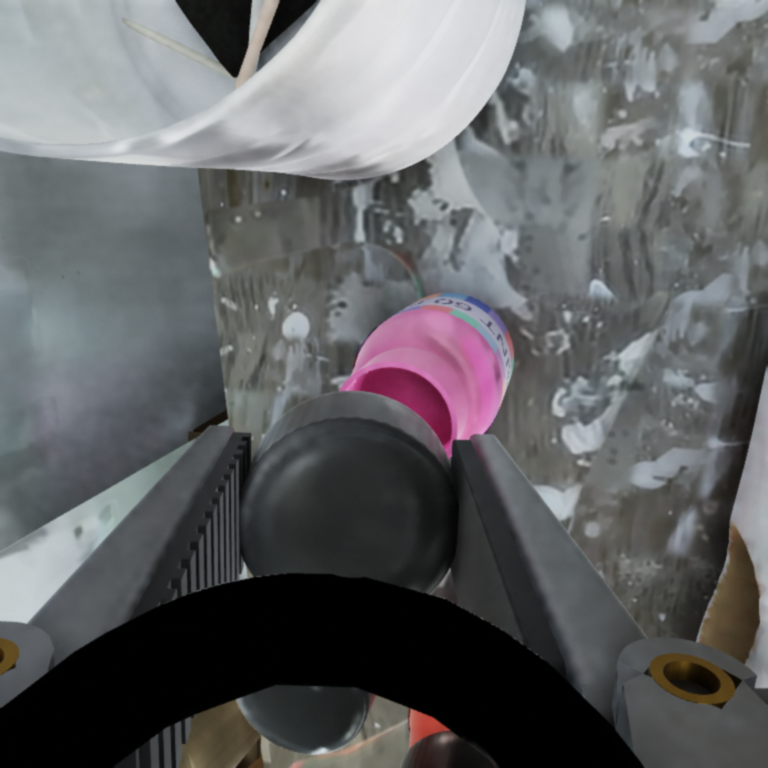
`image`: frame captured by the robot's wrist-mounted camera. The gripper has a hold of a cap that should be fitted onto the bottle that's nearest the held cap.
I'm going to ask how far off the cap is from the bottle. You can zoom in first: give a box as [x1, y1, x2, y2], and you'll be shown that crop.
[180, 250, 530, 600]
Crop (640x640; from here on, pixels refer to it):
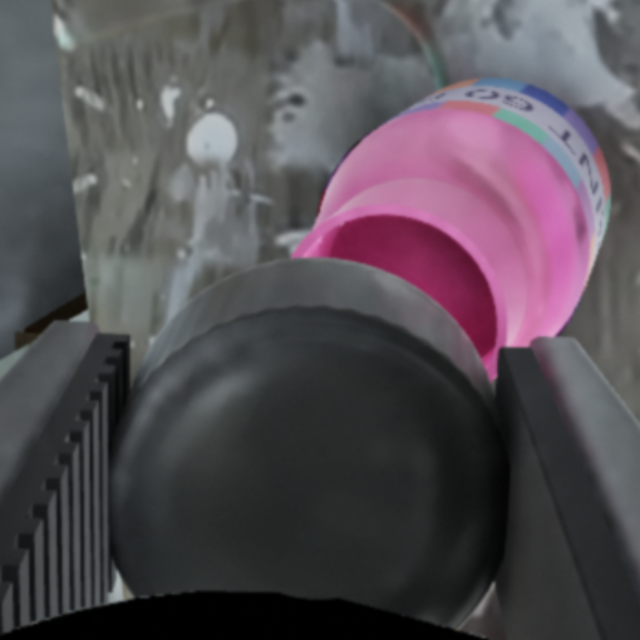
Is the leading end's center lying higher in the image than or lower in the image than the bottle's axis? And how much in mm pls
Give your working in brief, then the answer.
Leading end at (313, 434), bottle at (389, 320)
Gap along the axis ≈ 31.6 mm
Pushed straight on, it lands at (388, 338)
Its miss has a component of 18.5 px toward the bottom of the picture
Scale that way ≈ 8.1 px/mm
Offset = 18.5 / 8.1 = 2.3 mm
Answer: 2.3 mm lower
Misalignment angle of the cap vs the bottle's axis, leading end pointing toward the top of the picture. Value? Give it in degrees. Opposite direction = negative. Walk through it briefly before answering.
Leading end at (313, 434)
10 mm back along its center line: (310, 476)
If it were straight, that would be at (281, 474)
The difference has a component of 0.9 px toward the bottom of the picture
At about 10.43 px/mm, that's 0.9 / 10.43 = 0.1 mm
Its back end leans asin(0.1 / 10) = 1° that way, so its leading end points toward the top of the picture
Answer: 1
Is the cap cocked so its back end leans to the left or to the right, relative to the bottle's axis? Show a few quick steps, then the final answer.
Leading end at (313, 434)
10 mm back along its center line: (310, 476)
If it were straight, that would be at (281, 474)
The difference has a component of 27.6 px to the right
At about 10.76 px/mm, that's 27.6 / 10.76 = 2.6 mm
Its back end leans asin(2.6 / 10) = 15° that way, so its leading end points to the left
Answer: right
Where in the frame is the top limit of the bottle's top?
(390, 202)
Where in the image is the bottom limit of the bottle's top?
(389, 433)
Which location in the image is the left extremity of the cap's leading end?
(128, 435)
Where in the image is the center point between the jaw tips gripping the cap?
(312, 441)
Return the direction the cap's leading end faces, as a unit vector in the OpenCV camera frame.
[-0.02, -0.24, 0.97]
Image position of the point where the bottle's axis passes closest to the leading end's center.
(314, 412)
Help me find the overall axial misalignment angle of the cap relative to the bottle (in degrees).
15
